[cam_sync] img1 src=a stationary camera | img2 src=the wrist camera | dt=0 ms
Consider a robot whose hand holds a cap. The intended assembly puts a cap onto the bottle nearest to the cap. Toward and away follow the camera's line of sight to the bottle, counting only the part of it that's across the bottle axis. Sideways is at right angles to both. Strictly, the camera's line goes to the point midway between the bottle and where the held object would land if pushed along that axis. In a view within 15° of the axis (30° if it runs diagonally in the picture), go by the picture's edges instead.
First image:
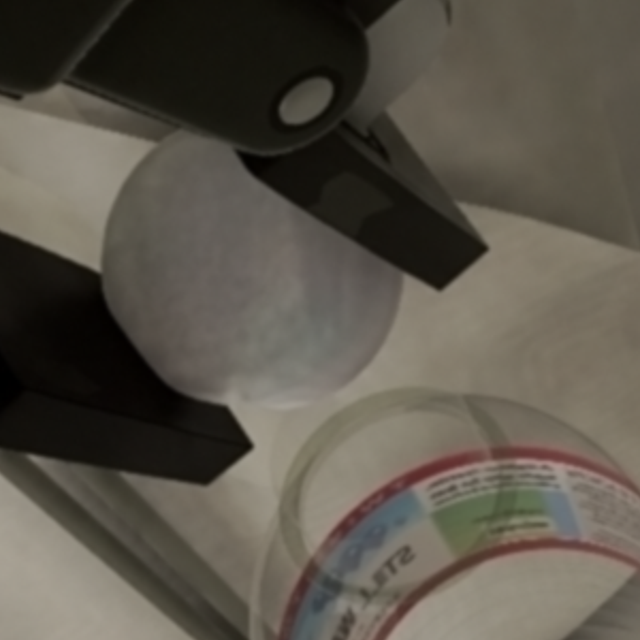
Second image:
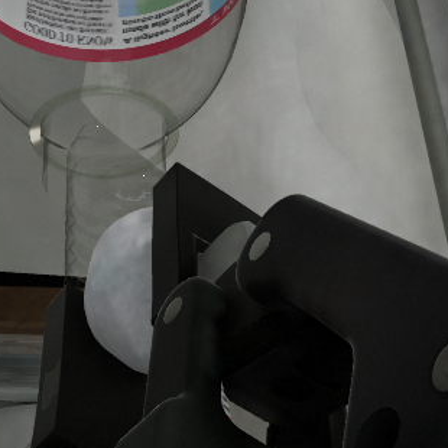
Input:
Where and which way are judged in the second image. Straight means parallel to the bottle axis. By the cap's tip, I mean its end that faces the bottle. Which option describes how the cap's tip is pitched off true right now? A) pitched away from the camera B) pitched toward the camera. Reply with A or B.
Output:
A
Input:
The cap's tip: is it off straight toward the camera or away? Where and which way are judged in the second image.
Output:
Away, by 29°.
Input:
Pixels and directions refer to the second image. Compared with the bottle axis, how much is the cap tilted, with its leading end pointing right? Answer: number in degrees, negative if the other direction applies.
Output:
7
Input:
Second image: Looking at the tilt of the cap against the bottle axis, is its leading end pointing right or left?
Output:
right
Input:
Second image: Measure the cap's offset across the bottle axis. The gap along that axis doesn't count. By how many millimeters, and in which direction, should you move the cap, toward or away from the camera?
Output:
10.0 mm toward the camera
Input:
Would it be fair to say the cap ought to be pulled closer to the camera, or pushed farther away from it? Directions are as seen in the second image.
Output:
pulled
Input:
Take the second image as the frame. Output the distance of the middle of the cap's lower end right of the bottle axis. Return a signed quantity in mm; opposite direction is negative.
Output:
11.1
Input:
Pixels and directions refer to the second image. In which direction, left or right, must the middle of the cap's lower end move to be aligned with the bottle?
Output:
left
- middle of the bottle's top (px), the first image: (369, 444)
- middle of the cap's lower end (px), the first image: (275, 273)
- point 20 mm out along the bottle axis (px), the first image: (305, 338)
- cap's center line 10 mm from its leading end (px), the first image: (232, 259)
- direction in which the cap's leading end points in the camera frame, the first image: [0.23, 0.00, 0.97]
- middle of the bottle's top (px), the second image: (104, 181)
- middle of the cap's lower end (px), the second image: (169, 276)
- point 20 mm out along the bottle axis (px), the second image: (105, 278)
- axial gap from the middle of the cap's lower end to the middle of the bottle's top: 13.8 mm
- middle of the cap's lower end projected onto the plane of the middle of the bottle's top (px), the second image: (165, 211)
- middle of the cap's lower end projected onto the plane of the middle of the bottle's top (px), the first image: (319, 347)
